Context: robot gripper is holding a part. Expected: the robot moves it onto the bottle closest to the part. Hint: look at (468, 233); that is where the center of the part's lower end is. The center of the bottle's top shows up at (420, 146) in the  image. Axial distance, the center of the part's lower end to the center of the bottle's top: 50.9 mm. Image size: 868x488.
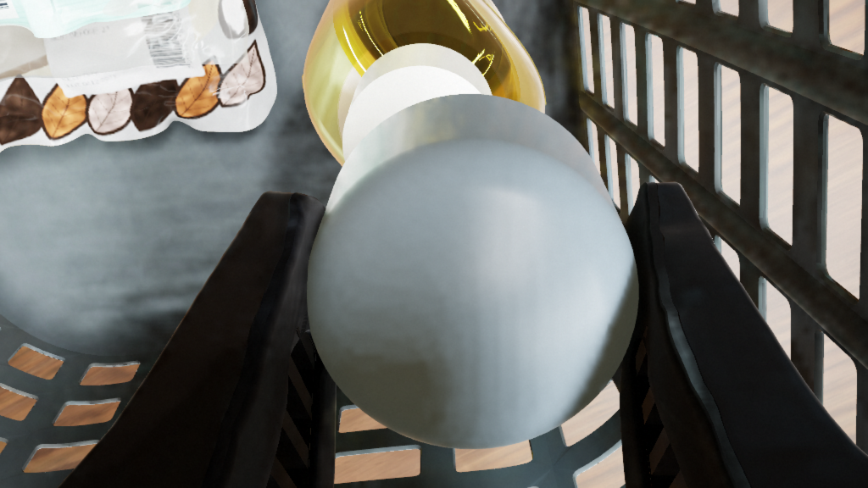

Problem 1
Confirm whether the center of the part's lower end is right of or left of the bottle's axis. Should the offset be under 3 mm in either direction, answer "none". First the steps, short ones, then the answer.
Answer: Leading end at (468, 233), bottle at (420, 146)
Gap along the axis ≈ 50.9 mm
Pushed straight on, it lands at (461, 131)
Its miss has a component of 41.1 px right
Scale that way ≈ 5.73 px/mm
Offset = 41.1 / 5.73 = 7.2 mm
Answer: right
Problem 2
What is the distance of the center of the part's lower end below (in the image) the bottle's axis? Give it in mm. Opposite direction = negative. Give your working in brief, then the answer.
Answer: Leading end at (468, 233), bottle at (420, 146)
Gap along the axis ≈ 50.9 mm
Pushed straight on, it lands at (461, 131)
Its miss has a component of 15.0 px up in the image
Scale that way ≈ 5.58 px/mm
Offset = 15.0 / 5.58 = 2.7 mm
Answer: -2.7
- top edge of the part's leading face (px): (470, 92)
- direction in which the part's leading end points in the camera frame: [0.02, -0.36, 0.93]
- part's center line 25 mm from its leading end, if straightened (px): (474, 327)
